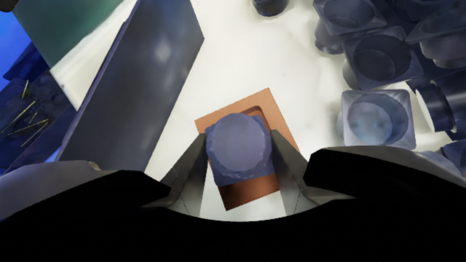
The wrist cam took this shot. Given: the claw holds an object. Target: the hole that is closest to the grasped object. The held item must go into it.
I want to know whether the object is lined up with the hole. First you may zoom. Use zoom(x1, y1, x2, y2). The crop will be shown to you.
zoom(150, 60, 340, 250)
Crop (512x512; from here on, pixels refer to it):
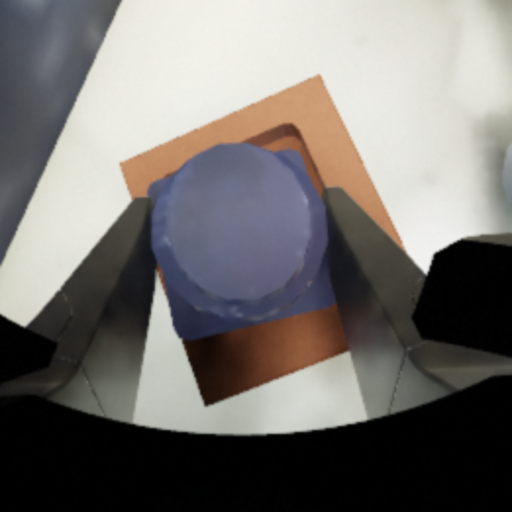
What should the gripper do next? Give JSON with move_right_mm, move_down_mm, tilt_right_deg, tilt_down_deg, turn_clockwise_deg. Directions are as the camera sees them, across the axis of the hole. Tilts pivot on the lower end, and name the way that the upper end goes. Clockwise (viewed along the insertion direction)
{"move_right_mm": 2.3, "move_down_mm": -7.1, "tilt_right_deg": -7, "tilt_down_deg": 3, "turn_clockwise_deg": -8}
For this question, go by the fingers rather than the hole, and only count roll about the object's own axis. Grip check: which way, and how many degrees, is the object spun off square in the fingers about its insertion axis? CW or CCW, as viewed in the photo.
CCW 11°
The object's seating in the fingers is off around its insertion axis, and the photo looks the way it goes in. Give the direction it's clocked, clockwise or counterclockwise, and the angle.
counterclockwise, 11°
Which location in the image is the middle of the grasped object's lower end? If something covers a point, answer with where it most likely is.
(240,241)
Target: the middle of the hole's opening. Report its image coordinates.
(252,218)
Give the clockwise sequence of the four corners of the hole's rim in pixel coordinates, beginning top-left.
(154,179), (294,118), (360,261), (208,324)
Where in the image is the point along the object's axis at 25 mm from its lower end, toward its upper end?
(237,222)
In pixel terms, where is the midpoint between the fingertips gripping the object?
(233,207)
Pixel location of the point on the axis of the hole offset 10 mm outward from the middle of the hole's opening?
(247,212)
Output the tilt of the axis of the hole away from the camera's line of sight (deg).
12°
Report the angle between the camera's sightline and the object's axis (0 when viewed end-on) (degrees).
10°
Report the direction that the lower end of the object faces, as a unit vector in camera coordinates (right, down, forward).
[0.06, 0.26, 0.96]
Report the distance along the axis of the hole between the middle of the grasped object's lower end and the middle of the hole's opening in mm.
Hard to tell when looking along the axis: probably 0 to 10 mm. A look from the side would settle it.
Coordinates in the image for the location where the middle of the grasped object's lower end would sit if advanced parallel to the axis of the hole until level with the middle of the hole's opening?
(244,244)
